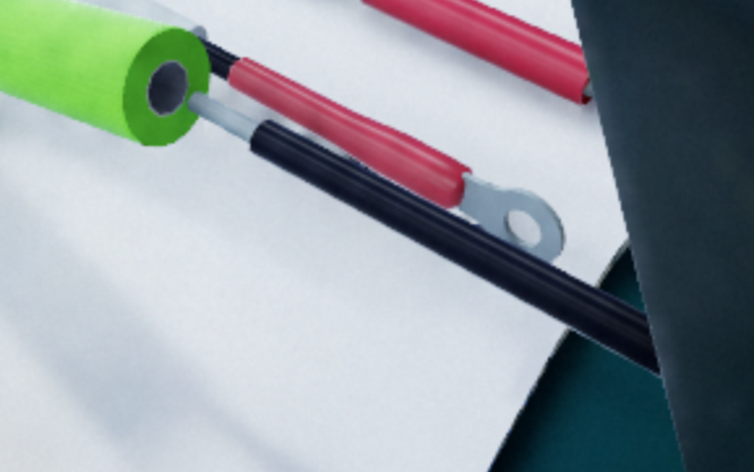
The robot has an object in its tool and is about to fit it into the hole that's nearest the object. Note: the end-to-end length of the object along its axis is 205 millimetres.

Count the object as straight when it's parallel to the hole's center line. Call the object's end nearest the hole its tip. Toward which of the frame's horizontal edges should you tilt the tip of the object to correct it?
Toward the bottom edge

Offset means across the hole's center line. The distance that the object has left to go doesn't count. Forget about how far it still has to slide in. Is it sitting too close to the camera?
No

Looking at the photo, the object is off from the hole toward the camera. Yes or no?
No

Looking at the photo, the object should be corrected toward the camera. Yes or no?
Yes

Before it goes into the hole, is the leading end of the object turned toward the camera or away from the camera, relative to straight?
toward

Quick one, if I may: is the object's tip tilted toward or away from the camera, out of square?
Toward
